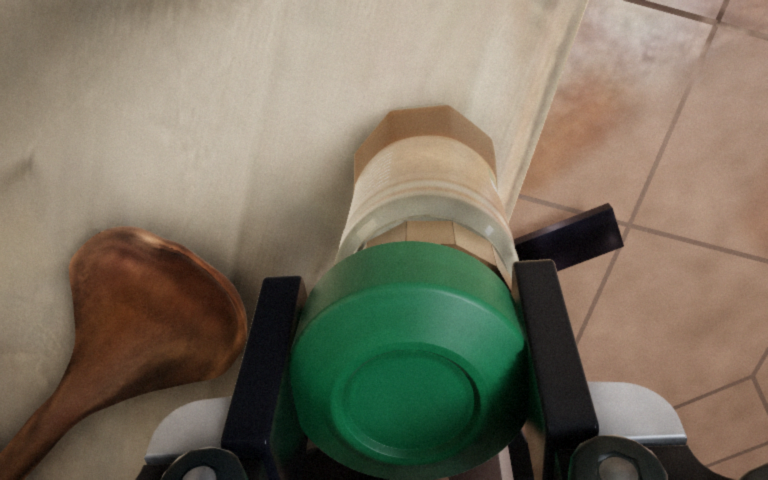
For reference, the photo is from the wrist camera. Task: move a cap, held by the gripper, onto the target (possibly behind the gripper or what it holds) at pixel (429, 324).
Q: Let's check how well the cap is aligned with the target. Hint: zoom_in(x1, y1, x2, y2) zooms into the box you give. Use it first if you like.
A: zoom_in(200, 50, 630, 480)
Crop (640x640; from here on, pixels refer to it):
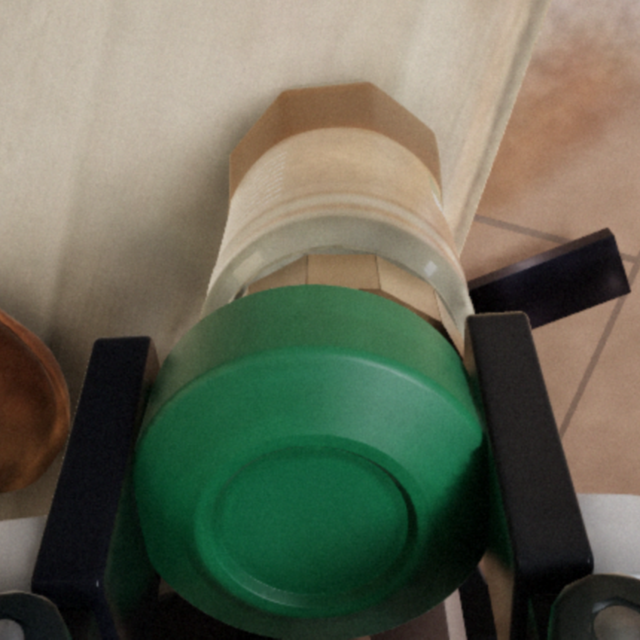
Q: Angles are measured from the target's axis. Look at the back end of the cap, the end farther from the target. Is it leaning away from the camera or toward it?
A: Away
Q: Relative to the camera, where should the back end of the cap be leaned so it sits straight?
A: Toward the camera
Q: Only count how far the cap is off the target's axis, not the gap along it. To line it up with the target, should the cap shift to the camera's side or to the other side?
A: the other side
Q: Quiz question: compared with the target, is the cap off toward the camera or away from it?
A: Toward it
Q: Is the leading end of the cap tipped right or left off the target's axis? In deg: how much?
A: 0°
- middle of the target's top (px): (340, 407)
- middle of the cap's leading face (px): (312, 428)
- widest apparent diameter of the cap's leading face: 329 px
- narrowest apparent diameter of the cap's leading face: 269 px
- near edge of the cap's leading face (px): (309, 282)
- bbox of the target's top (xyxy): [210, 288, 473, 515]
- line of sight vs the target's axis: 31°
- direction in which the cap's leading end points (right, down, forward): [0.03, -0.46, 0.89]
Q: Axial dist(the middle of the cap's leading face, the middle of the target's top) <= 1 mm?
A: no
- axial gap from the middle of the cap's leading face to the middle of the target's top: 8.0 mm
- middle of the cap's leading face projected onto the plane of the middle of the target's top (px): (312, 396)
